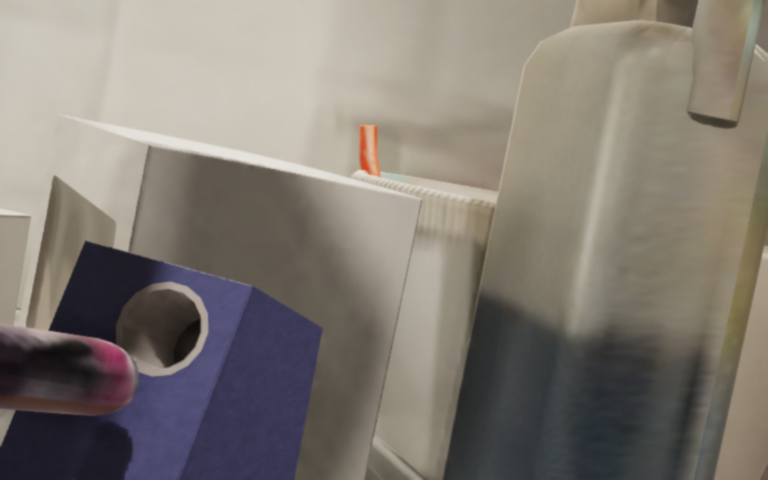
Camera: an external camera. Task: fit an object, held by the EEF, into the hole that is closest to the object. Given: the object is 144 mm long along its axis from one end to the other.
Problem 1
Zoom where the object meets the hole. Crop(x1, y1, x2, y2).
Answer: crop(0, 140, 340, 480)
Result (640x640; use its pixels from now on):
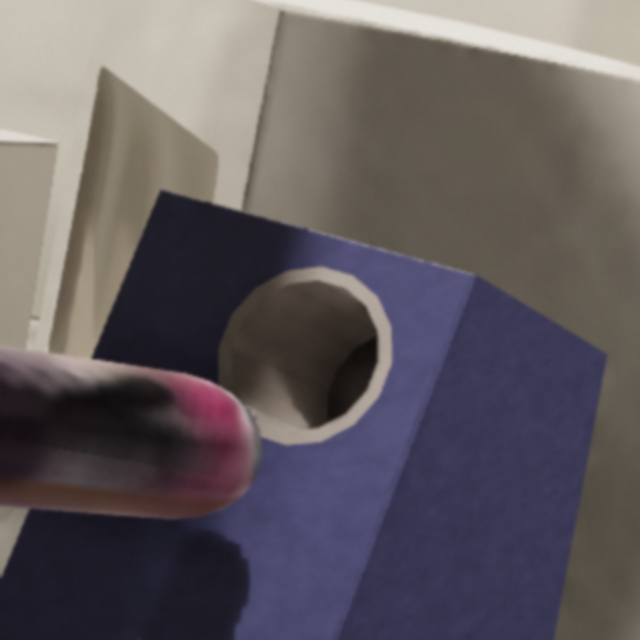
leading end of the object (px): x=210, y=449
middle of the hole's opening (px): x=303, y=354
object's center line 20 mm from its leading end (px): x=74, y=433
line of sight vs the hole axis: 38°
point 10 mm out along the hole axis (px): x=247, y=327
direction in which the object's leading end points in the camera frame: [0.45, 0.16, 0.88]
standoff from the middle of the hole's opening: 11.4 mm
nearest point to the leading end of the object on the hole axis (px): x=239, y=323
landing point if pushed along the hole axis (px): x=276, y=477
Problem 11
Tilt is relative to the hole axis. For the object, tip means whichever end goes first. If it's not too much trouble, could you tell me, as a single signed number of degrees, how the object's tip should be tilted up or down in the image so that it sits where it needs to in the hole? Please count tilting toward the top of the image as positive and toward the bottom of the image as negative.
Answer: -10°
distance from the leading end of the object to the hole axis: 13.0 mm
